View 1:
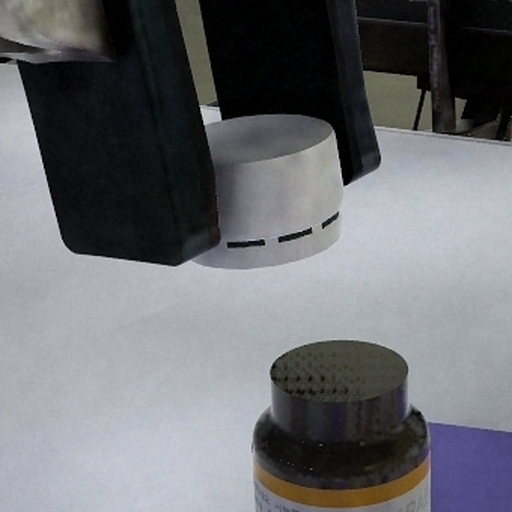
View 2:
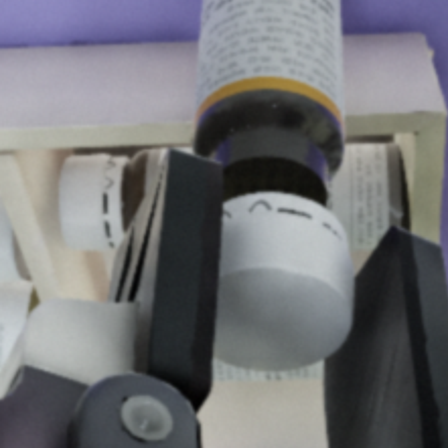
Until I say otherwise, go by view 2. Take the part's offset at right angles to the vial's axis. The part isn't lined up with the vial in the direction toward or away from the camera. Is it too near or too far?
Too near

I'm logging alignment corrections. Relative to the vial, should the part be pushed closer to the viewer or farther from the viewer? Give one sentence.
It should be pushed farther from the viewer.

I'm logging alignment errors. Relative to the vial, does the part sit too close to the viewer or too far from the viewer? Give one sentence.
It sits too close to the viewer.

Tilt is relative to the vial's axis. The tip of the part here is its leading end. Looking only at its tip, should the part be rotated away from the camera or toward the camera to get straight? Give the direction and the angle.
Toward the camera, 4°

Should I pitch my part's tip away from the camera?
No.

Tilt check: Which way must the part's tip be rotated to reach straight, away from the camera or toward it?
The tip must be rotated 4° toward the camera.

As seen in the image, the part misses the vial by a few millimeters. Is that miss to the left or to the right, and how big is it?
To the right, 1 mm

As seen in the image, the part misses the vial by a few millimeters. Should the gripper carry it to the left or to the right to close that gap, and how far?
To the left, 1 mm

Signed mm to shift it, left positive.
1 mm
